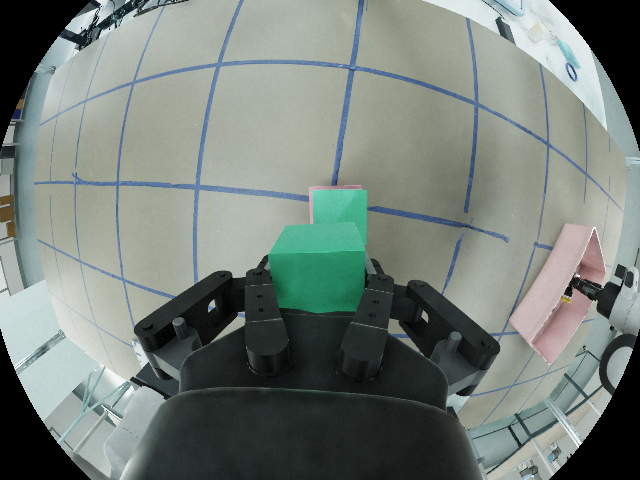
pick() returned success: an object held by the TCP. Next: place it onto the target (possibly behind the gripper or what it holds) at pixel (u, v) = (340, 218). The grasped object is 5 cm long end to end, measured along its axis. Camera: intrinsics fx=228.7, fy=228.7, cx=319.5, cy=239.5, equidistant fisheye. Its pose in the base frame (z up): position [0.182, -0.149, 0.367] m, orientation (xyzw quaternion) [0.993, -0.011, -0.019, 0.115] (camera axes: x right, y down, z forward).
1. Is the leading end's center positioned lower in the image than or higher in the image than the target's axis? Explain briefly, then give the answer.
Leading end at [321, 254], target at [340, 218]
Gap along the axis ≈ 38.4 mm
Pushed straight on, it lands at [322, 241]
Its miss has a component of 23.5 px down in the image
Scale that way ≈ 1.12 px/mm
Offset = 23.5 / 1.12 = 21.0 mm
So: Lower
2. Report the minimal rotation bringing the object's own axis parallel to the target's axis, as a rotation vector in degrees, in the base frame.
[-7, 0, 0]
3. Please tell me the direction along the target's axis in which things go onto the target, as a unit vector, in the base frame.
[0.00, 0.00, -1.00]
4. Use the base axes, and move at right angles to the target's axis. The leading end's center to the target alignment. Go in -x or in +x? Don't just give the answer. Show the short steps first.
Move right ≈ 15.4 mm, along [1.00, -0.03, 0.00]
Move down in the image ≈ -21.1 mm, along [-0.03, -1.00, 0.00]
x: 15.4 × 1.0 + -21.1 × -0.03 = 16.0 mm
So: +x
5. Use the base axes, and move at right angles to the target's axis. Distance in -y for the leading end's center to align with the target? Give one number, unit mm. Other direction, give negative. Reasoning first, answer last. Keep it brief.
Move right ≈ 15.4 mm, along [1.00, -0.03, 0.00]
Move down in the image ≈ -21.1 mm, along [-0.03, -1.00, 0.00]
y: 15.4 × -0.03 + -21.1 × -1.0 = 20.6 mm
So: -20.6
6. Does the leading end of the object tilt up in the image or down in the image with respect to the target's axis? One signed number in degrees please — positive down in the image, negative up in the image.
-7
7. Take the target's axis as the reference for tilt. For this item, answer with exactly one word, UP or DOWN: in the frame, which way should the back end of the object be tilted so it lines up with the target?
UP
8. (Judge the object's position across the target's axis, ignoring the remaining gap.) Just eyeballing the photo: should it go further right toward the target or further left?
It should go further right.
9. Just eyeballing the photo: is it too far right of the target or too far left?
It's too far left.
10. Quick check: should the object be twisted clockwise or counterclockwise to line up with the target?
clockwise
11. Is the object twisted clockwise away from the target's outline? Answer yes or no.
No
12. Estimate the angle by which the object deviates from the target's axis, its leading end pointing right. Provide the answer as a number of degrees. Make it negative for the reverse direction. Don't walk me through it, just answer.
0
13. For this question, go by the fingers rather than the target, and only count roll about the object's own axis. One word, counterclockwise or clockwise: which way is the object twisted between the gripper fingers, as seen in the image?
counterclockwise
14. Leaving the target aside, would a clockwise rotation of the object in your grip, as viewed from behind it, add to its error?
No
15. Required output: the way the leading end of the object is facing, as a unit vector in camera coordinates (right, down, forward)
[0.03, -0.35, 0.94]
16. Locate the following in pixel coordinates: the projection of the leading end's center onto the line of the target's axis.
[343, 225]
